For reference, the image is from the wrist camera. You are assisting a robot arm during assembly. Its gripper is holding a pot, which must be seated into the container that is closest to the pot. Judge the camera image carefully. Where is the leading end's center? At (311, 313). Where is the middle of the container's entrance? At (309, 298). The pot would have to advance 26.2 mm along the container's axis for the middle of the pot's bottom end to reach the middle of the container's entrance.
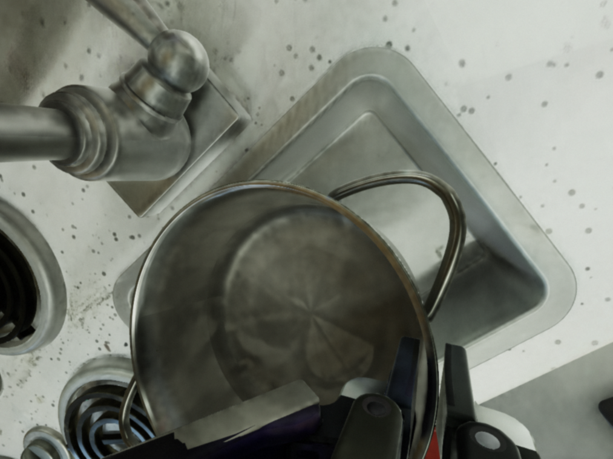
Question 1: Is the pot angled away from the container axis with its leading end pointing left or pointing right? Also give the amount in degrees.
Right, 16°
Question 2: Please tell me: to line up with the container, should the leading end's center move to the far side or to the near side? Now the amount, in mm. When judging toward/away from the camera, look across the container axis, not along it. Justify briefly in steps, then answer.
Leading end at (311, 313), container at (309, 298)
Gap along the axis ≈ 26.2 mm
Pushed straight in, it lands at (318, 291)
Its miss has a component of 9.2 px to the near side
Scale that way ≈ 1.42 px/mm
Offset = 9.2 / 1.42 = 6.5 mm
Answer: Far side, 6.5 mm
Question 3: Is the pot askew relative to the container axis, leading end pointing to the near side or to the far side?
Far side
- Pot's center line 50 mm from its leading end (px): (265, 343)
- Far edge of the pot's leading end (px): (278, 393)
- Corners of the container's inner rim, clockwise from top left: (122, 299), (373, 63), (559, 296), (266, 455)
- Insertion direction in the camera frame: [0.19, -0.25, 0.95]
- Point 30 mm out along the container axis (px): (299, 323)
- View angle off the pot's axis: 26°
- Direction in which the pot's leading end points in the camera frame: [0.40, 0.00, 0.92]
